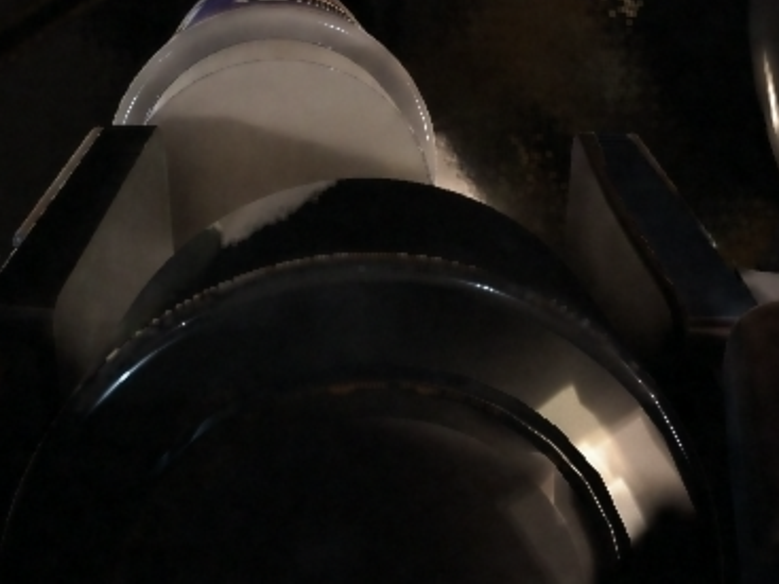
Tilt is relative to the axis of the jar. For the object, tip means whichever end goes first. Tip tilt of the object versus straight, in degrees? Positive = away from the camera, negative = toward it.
+5°

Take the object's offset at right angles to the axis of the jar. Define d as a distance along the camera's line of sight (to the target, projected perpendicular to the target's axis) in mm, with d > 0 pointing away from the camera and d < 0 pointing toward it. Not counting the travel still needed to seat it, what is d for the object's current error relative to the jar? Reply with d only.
8

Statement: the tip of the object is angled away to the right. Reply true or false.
true

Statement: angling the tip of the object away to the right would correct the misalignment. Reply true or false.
false

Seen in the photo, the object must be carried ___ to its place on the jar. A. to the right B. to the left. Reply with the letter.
B
